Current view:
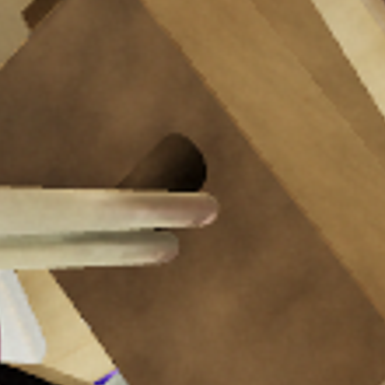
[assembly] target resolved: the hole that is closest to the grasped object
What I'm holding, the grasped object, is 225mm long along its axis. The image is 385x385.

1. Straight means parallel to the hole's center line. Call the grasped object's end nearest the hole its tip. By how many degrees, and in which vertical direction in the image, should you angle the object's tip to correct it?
2° down

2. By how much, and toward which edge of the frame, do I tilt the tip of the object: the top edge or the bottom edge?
2° toward the bottom edge

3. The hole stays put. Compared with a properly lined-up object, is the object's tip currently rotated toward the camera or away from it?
The tip is rotated 3° away from the camera.

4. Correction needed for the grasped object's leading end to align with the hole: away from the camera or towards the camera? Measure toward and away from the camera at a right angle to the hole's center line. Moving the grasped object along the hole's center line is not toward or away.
Away

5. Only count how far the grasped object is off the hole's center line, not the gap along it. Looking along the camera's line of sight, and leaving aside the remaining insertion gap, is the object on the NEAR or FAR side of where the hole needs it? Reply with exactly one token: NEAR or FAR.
NEAR
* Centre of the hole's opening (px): (156, 188)
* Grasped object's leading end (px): (188, 228)
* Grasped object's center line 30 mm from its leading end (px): (57, 229)
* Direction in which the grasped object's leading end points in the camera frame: [0.58, -0.02, 0.82]
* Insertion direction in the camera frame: [0.61, 0.01, 0.79]
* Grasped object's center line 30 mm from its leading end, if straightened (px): (46, 220)
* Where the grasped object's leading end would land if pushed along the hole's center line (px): (217, 229)
